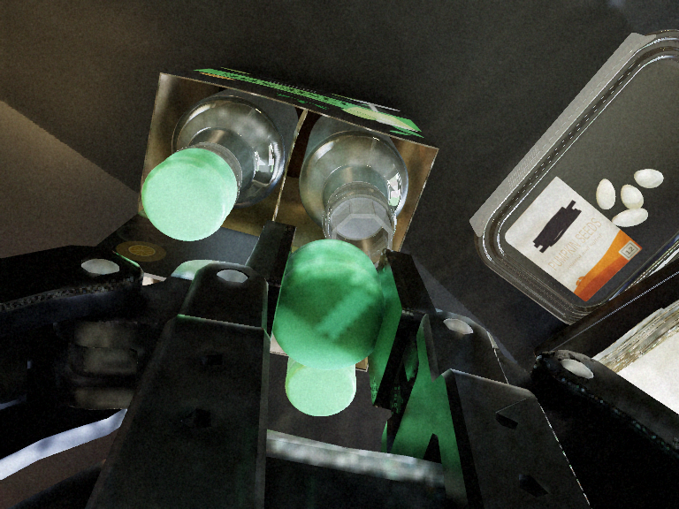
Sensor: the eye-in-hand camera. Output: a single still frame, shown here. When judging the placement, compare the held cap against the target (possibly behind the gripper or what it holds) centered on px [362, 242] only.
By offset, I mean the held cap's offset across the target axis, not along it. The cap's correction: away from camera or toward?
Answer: Away from the camera.

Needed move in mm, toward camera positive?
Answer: -2.7 mm

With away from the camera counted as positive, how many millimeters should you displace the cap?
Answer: 2.7 mm

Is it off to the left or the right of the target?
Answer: left

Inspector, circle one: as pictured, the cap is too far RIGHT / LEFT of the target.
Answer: Left

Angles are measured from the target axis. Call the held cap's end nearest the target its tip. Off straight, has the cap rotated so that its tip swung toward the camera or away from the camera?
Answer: Away from the camera
